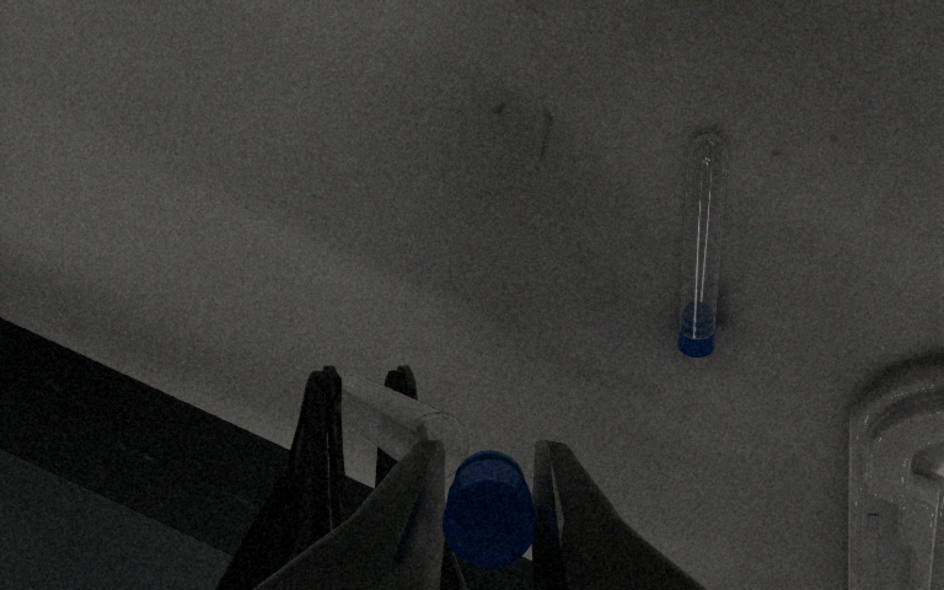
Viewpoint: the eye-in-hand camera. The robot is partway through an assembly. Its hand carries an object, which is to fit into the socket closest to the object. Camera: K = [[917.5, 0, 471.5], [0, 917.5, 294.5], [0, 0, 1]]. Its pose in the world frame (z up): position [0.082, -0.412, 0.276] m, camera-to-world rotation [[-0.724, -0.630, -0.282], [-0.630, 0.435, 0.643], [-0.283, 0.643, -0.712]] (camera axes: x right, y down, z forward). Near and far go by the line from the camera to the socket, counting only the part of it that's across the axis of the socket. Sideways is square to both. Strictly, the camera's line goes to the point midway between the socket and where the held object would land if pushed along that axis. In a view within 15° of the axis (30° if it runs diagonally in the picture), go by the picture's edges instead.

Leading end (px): (489,481)
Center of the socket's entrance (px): (436,446)
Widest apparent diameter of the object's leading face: 70 px
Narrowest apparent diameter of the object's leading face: 67 px
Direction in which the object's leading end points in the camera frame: [0.02, -0.16, 0.99]
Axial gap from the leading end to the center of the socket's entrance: 1.90 cm
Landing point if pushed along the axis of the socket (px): (450,457)
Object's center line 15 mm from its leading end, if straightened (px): (528,504)
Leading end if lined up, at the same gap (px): (474,468)
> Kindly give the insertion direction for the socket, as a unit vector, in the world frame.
[0.00, 0.81, -0.59]
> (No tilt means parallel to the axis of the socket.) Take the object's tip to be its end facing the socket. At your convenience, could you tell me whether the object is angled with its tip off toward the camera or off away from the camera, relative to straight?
Away
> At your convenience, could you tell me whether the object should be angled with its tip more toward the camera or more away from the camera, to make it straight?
Toward
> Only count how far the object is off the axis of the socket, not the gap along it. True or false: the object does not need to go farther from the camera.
True
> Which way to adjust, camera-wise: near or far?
Near.
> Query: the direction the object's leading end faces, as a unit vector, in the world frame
[-0.19, 0.55, -0.81]
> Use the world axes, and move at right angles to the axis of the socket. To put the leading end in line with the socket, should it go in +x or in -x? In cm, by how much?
+x, 0.33 cm
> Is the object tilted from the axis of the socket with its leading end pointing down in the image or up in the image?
Up
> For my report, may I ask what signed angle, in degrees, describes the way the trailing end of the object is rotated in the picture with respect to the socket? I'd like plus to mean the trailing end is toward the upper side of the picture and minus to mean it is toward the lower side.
-18°
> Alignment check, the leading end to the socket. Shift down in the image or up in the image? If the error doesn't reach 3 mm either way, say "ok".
ok
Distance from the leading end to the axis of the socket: 0.33 cm
